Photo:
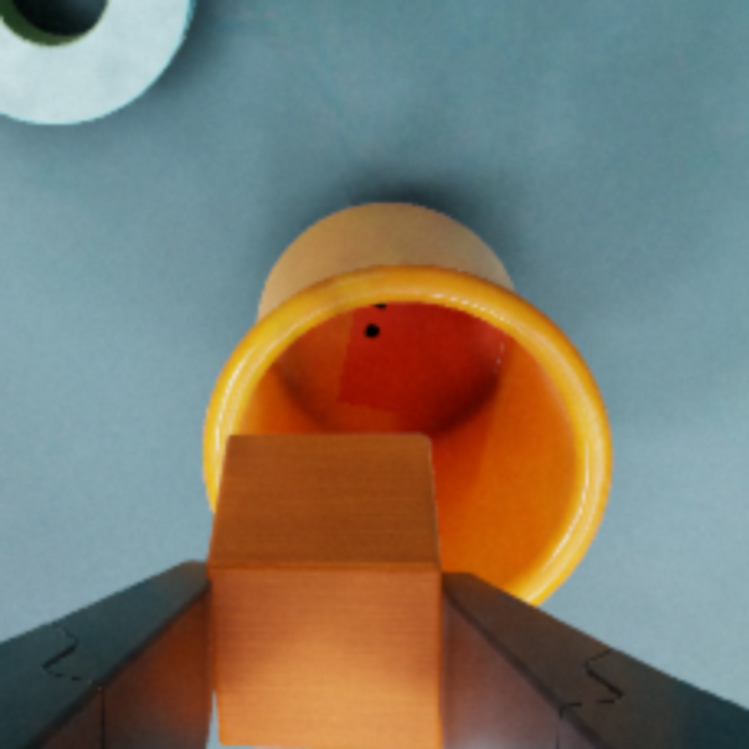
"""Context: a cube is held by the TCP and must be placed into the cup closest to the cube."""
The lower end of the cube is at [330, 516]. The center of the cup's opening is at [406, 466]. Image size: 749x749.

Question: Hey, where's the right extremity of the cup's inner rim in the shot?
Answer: [583, 458]
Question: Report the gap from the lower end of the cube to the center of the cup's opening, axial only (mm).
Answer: 22.8
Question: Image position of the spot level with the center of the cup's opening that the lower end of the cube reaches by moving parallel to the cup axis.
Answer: [330, 435]
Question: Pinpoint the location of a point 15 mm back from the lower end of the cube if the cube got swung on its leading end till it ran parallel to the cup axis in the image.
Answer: [331, 581]
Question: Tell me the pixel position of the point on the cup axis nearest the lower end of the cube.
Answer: [417, 550]
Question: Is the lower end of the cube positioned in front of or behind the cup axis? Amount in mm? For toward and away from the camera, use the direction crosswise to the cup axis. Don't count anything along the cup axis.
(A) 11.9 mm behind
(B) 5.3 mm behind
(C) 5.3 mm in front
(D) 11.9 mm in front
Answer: C
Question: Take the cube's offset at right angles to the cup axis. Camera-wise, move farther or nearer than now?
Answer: Farther
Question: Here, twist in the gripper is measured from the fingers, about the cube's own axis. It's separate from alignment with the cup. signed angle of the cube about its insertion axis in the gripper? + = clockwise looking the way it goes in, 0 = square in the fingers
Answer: -3°
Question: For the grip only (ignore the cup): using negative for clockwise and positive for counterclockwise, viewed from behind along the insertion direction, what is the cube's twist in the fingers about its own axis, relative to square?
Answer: 3°
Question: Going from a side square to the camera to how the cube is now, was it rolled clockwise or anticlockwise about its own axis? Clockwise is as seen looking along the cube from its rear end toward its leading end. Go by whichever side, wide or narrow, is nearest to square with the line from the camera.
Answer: Anticlockwise
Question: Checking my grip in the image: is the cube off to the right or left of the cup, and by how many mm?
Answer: Left, 10.7 mm
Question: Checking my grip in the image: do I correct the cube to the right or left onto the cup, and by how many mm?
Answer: Right, 10.7 mm
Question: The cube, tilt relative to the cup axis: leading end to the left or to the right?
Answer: Right
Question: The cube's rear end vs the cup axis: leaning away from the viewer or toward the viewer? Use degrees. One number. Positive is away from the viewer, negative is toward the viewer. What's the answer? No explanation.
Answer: +8
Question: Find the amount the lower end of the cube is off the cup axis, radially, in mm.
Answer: 12.0
